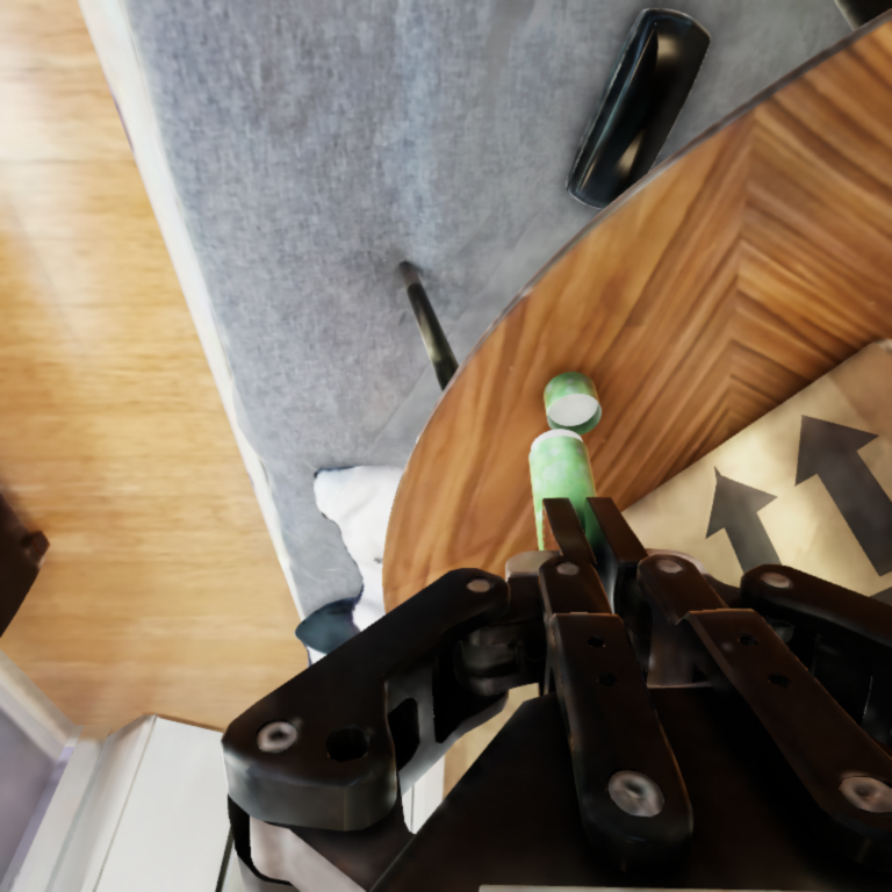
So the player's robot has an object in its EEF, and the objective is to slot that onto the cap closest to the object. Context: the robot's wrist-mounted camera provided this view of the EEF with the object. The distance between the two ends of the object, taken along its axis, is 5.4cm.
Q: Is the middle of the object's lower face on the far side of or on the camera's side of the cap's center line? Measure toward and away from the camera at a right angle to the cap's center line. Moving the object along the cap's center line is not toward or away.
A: camera's side
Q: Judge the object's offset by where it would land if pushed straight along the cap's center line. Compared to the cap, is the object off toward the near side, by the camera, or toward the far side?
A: Toward the near side, 4.2 mm.
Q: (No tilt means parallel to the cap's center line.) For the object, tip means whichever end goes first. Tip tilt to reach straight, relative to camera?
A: 8° away from the camera.
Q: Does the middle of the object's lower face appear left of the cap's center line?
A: yes
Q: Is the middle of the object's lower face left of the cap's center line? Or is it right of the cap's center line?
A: left
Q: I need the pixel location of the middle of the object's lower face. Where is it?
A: (556, 444)
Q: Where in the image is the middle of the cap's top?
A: (572, 407)
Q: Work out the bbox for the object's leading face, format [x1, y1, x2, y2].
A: [530, 426, 582, 461]
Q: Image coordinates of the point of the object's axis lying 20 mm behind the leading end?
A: (565, 495)
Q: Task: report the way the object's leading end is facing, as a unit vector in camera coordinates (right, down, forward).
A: [0.00, -0.74, 0.67]
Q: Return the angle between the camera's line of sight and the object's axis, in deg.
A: 49°
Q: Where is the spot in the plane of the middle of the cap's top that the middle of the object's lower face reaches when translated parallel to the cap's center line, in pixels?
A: (549, 402)
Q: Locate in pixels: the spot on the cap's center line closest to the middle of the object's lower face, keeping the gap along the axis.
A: (581, 449)
